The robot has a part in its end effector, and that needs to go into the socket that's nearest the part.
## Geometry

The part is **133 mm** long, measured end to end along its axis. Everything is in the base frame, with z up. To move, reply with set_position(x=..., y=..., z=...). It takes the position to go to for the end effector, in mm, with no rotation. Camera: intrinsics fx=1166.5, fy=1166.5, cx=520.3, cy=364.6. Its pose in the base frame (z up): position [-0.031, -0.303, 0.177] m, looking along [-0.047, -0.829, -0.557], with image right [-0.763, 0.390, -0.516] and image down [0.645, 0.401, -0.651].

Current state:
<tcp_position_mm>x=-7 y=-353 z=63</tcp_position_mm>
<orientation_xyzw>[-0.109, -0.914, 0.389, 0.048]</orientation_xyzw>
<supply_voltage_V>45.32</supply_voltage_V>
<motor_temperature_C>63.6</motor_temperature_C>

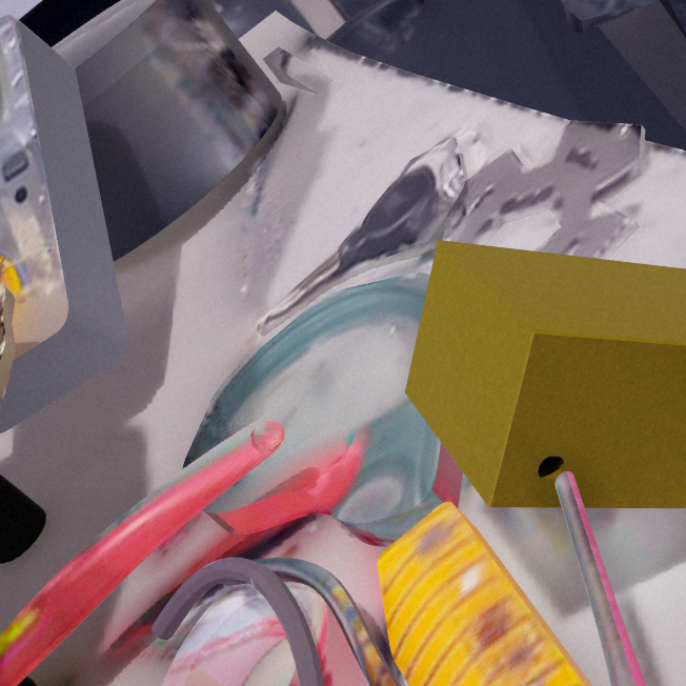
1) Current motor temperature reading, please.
63.6 C

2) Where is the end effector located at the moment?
x=-7 y=-353 z=63
